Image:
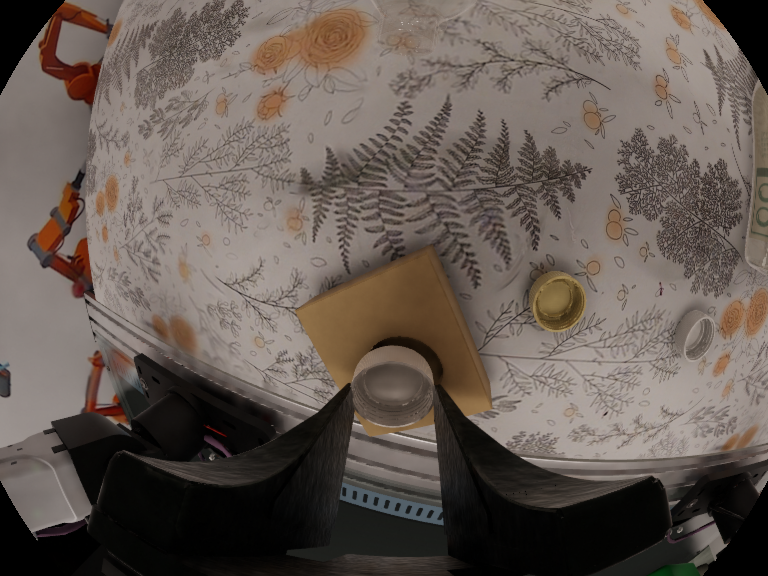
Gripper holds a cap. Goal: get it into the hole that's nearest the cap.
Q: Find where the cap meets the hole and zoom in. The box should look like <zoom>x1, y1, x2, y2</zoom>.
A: <zoom>350, 280, 520, 450</zoom>
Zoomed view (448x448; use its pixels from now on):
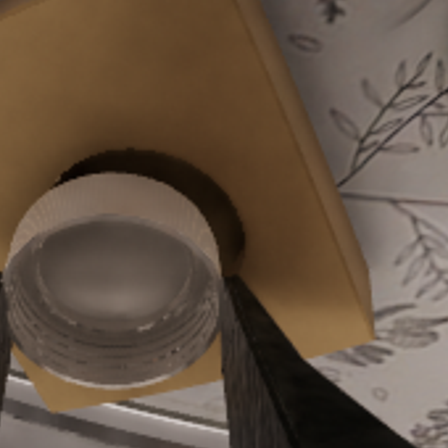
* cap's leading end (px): x=114, y=257
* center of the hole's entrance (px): x=140, y=241
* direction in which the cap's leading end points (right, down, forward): [0.06, -0.30, 0.95]
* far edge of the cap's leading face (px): x=87, y=330
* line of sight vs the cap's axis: 35 degrees
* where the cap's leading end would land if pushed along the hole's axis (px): x=119, y=245
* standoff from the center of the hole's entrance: 4.4 mm
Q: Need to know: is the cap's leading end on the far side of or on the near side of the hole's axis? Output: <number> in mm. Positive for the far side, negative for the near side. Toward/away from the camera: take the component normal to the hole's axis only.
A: 2.7
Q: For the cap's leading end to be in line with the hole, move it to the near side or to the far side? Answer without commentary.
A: near side
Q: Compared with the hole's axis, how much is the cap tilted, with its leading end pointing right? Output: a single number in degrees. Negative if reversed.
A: -11
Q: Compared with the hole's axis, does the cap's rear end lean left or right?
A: right
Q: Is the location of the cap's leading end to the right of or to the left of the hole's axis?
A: left
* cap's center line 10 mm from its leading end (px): x=112, y=288
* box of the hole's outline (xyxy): [40, 149, 244, 323]
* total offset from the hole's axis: 4.5 mm
